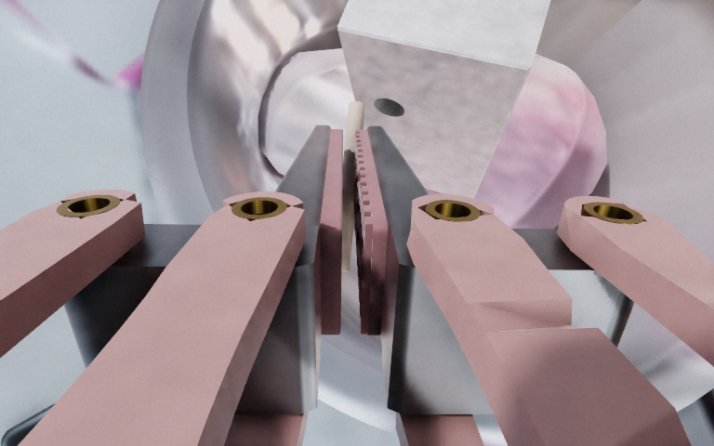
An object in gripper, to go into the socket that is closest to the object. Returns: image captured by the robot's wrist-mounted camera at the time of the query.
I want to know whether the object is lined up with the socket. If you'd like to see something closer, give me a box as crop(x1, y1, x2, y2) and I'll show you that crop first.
crop(270, 30, 510, 270)
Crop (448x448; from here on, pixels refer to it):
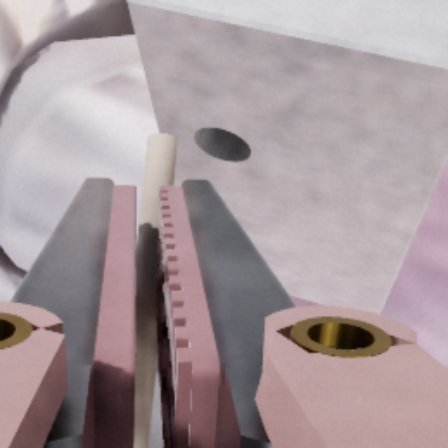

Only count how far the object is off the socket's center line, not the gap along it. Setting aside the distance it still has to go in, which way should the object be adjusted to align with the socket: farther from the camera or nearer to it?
Farther

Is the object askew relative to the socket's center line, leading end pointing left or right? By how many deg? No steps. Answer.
left, 14°

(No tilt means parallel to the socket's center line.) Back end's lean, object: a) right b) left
a
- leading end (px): [162, 140]
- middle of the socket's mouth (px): [222, 145]
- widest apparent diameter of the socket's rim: 60 px
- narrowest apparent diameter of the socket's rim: 29 px
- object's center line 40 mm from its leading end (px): [137, 393]
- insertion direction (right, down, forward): [0.33, -0.92, 0.21]
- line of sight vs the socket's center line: 62°
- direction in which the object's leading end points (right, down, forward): [0.09, -0.98, 0.20]
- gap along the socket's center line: 7.5 mm
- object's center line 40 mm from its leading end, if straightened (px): [71, 378]
